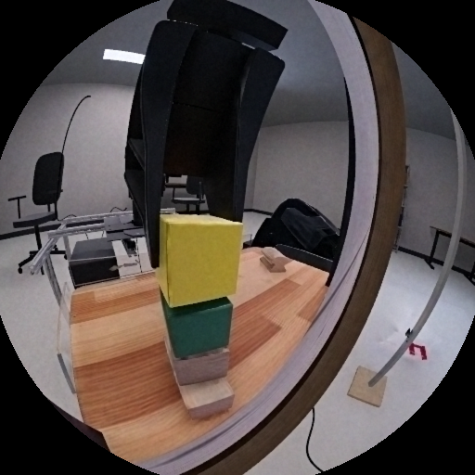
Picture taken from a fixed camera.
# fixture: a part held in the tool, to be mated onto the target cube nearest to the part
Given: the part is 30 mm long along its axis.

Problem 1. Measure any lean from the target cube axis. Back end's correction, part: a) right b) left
b
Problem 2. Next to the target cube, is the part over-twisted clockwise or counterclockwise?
counterclockwise
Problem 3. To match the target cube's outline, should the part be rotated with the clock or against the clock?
with
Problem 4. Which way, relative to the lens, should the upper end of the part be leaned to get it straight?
Toward the lens
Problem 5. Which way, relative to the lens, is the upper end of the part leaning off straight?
Away from the lens
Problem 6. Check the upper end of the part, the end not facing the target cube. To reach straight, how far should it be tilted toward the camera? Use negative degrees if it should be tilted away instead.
5°
